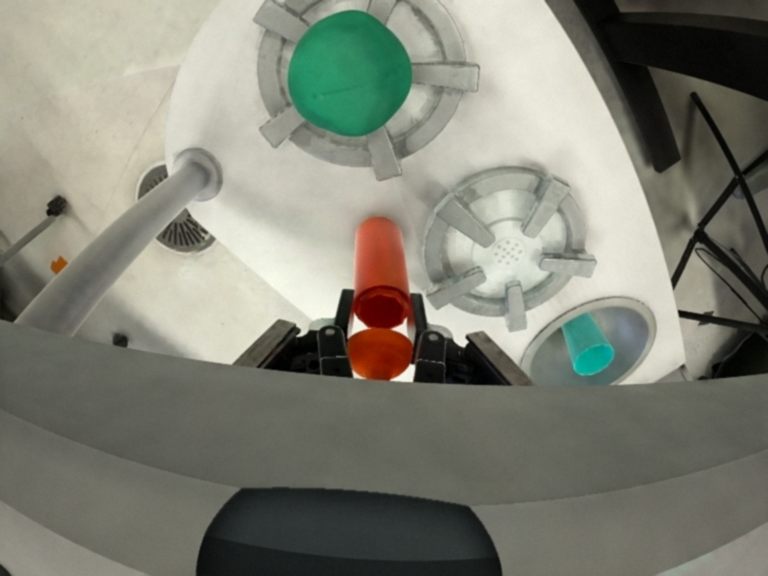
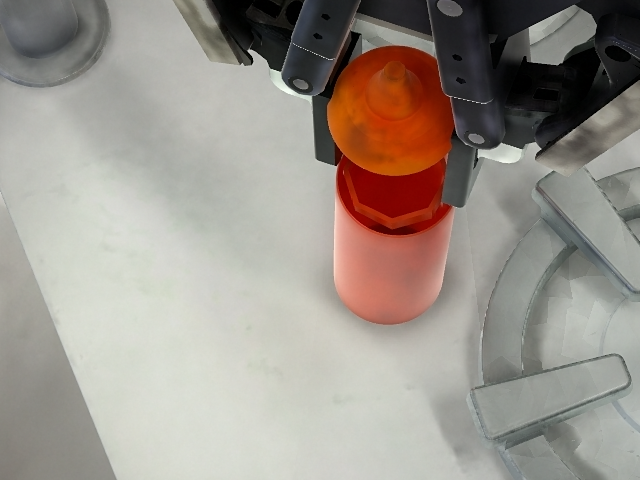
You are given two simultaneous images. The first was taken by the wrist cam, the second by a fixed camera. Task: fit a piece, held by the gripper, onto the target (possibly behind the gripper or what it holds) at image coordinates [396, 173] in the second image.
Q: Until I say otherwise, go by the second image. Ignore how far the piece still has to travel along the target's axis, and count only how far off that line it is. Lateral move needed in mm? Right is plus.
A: -1 mm

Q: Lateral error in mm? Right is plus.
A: 1 mm

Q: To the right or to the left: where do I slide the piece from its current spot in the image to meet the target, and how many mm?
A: To the left, 1 mm

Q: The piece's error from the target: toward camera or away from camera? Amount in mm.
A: Away from camera, 3 mm.

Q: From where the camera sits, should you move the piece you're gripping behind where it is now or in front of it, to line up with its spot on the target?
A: In front

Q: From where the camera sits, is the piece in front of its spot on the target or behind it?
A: behind

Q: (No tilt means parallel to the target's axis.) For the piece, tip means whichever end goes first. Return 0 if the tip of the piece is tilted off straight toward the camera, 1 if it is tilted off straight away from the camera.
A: 1

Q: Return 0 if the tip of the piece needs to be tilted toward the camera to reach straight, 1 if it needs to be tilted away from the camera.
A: 0

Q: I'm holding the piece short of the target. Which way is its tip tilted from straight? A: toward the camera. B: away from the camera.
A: B
